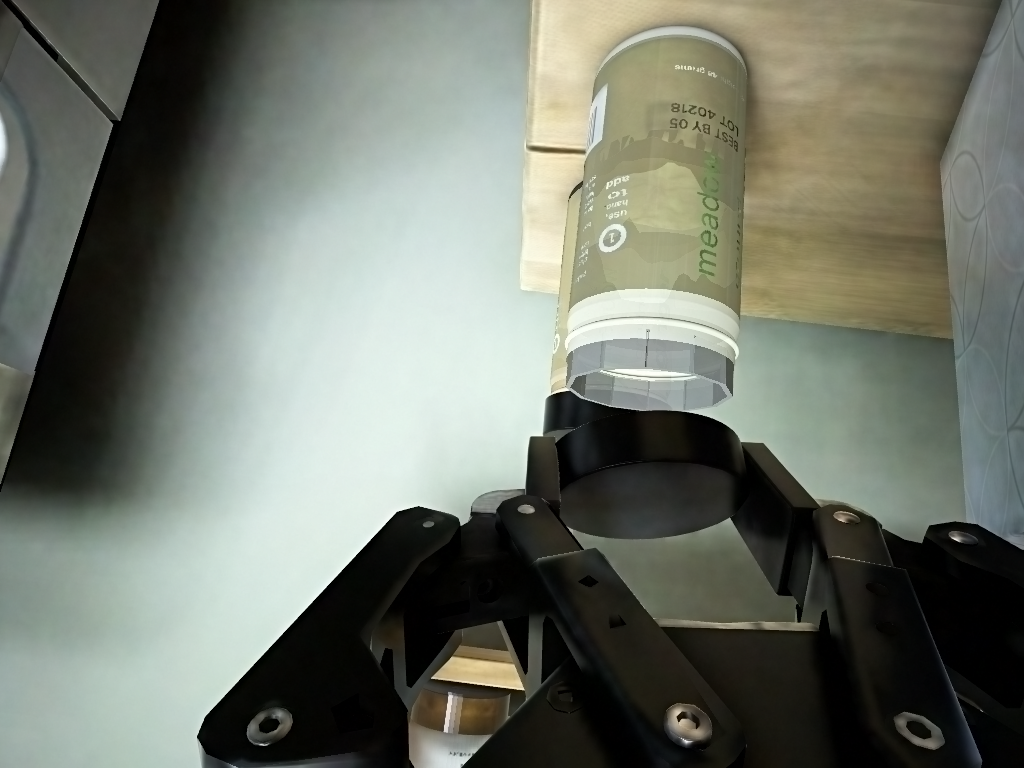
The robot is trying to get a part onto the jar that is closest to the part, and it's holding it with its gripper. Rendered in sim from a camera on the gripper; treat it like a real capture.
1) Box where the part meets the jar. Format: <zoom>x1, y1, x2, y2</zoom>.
<zoom>460, 310, 820, 670</zoom>
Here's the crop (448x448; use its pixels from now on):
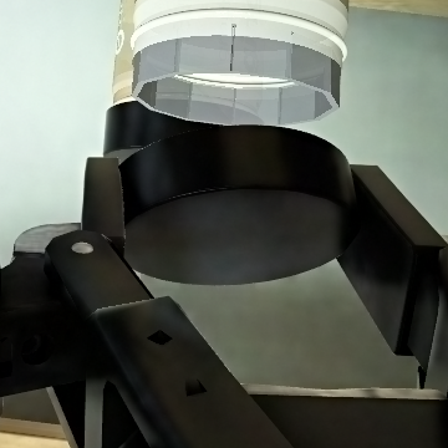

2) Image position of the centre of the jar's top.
(231,101)

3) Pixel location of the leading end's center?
(226,186)

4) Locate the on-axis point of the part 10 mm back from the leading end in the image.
(231,229)

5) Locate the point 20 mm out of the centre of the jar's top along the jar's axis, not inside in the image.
(226,192)

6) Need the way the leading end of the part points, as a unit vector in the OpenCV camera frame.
[0.01, -0.82, 0.57]

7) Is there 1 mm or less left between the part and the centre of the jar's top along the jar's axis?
No

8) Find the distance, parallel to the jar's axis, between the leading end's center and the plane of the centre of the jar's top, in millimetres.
18.6 mm

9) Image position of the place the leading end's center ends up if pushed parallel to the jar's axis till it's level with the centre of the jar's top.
(231,102)

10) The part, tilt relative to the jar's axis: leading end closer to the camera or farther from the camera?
Farther

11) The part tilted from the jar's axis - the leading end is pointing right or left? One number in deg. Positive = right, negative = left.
-10

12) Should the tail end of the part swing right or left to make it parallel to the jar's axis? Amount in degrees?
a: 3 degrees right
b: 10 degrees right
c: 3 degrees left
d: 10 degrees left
d

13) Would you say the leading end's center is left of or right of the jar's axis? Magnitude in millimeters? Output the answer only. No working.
0.0 mm

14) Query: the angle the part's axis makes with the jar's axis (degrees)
20 degrees
